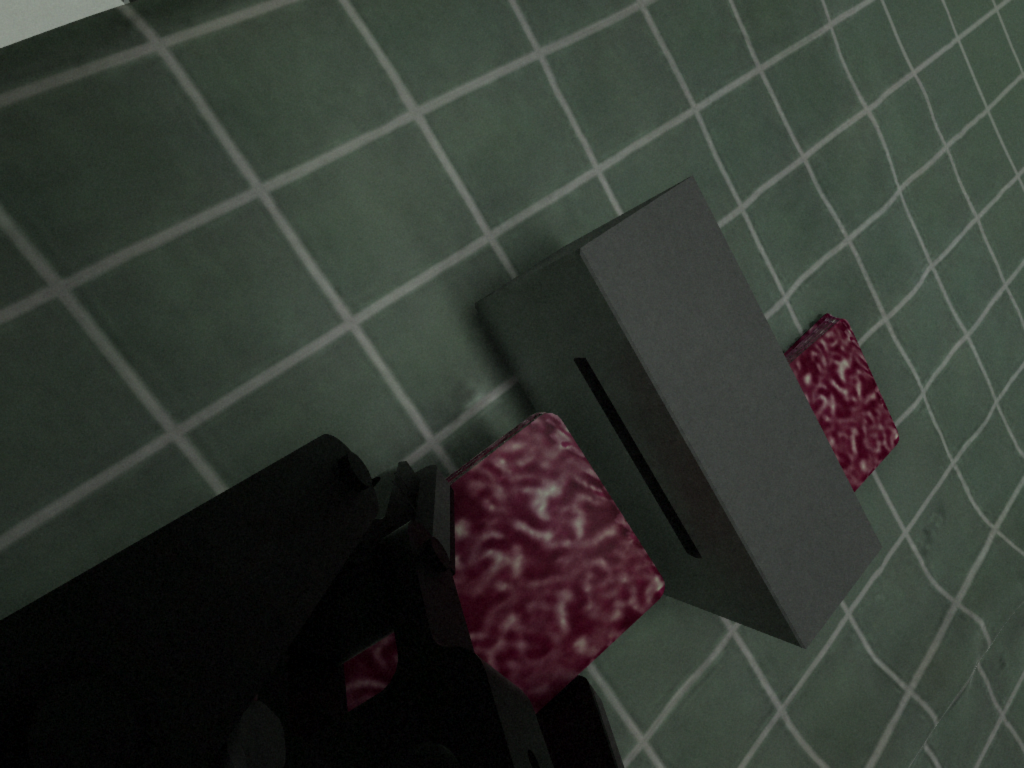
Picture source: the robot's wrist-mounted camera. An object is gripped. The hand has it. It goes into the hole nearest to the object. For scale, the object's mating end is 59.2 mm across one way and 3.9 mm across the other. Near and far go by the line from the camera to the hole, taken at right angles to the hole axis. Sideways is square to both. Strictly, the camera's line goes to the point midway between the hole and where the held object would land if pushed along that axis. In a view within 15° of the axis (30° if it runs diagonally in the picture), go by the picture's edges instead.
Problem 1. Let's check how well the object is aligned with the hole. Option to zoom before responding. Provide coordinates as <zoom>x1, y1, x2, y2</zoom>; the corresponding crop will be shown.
<zoom>380, 230, 790, 640</zoom>
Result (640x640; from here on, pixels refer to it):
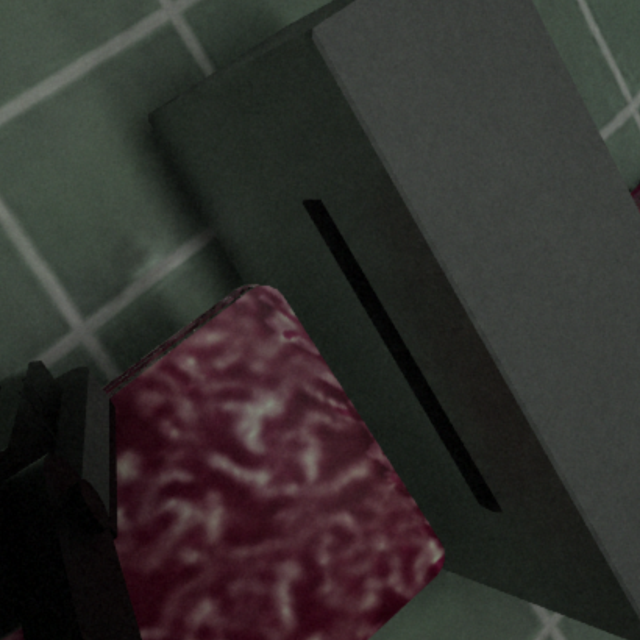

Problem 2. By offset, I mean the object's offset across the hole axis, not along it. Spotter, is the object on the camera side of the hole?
No

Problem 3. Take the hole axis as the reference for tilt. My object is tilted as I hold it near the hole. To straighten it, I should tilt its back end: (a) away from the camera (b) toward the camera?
b

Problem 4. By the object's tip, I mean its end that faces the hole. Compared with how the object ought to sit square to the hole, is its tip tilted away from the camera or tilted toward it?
Toward it

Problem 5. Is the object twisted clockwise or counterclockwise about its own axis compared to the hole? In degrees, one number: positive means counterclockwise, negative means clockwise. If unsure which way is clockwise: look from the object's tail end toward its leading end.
-3
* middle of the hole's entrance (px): (404, 361)
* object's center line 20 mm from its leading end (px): (264, 503)
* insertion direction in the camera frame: [0.74, -0.54, 0.40]
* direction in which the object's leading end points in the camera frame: [0.79, -0.57, 0.24]
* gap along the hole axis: 10.1 mm
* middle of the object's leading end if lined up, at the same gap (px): (361, 400)
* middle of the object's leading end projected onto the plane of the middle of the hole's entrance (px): (404, 383)
